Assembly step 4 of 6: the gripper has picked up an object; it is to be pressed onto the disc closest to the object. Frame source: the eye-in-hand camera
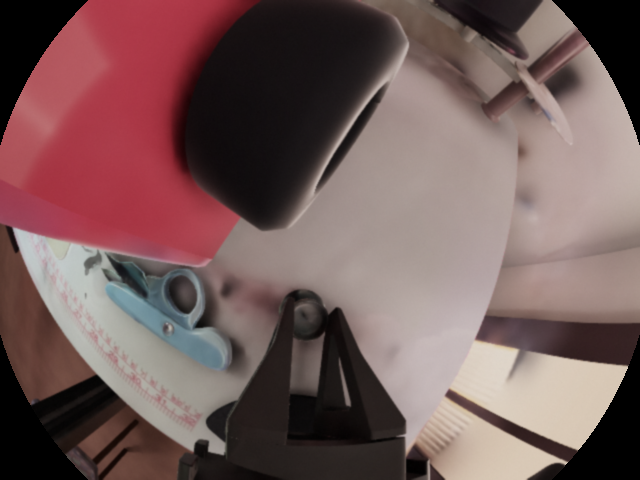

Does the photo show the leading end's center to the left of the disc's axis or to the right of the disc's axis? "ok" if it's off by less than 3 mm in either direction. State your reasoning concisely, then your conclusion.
Leading end at (306, 319), disc at (302, 312)
Gap along the axis ≈ 3.7 mm
Pushed straight on, it lands at (306, 318)
Its miss has a component of 3.5 px right
Scale that way ≈ 1.58 px/mm
Offset = 3.5 / 1.58 = 2.2 mm
Final answer: ok

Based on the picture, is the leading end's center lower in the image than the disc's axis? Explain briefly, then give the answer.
Leading end at (306, 319), disc at (302, 312)
Gap along the axis ≈ 3.7 mm
Pushed straight on, it lands at (306, 318)
Its miss has a component of 6.0 px toward the bottom of the picture
Scale that way ≈ 1.54 px/mm
Offset = 6.0 / 1.54 = 3.9 mm
Final answer: yes
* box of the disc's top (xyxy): [279, 289, 325, 335]
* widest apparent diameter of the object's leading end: 43 px
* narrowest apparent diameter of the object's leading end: 41 px
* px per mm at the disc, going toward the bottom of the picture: 1.5
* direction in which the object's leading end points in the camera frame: [-0.25, 0.09, 0.96]
